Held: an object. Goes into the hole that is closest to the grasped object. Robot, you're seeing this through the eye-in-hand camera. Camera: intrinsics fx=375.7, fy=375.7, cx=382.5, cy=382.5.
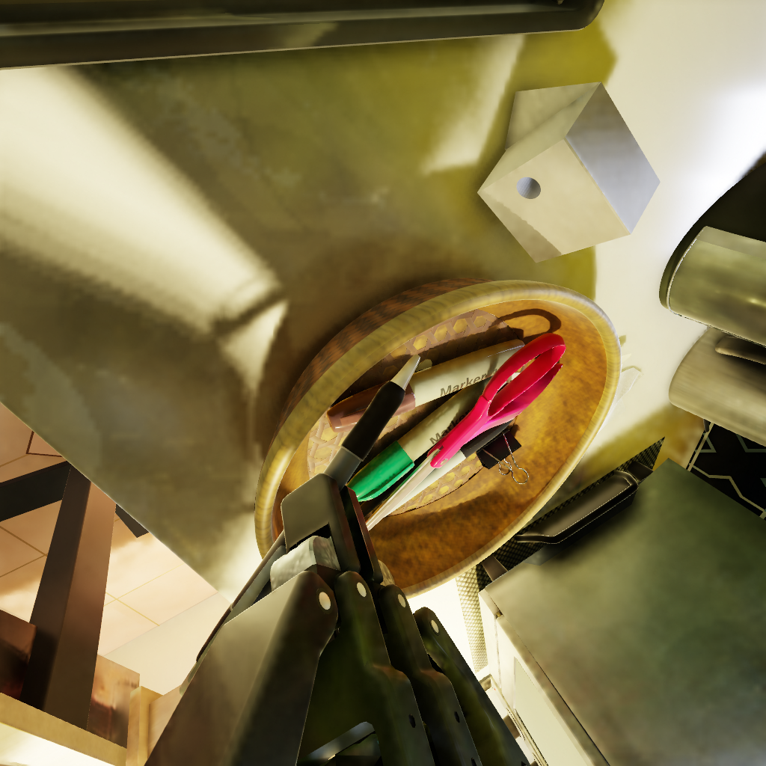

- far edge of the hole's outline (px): [522, 196]
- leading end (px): [417, 356]

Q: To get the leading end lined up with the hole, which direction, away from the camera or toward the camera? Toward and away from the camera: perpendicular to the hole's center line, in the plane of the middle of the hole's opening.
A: toward

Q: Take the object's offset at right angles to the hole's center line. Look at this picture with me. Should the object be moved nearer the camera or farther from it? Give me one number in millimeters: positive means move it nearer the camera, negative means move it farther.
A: +6.1 mm

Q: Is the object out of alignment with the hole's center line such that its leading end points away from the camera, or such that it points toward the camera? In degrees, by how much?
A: 0.5 deg away

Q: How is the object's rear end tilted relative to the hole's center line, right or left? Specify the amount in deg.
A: 1.0 deg left

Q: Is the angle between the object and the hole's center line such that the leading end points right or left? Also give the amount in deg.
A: 1.0 deg right
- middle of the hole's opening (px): [528, 188]
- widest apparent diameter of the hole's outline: 25 px
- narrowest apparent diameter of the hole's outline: 21 px
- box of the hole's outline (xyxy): [516, 177, 540, 199]
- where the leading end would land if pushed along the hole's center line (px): [522, 197]
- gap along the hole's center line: 92.8 mm
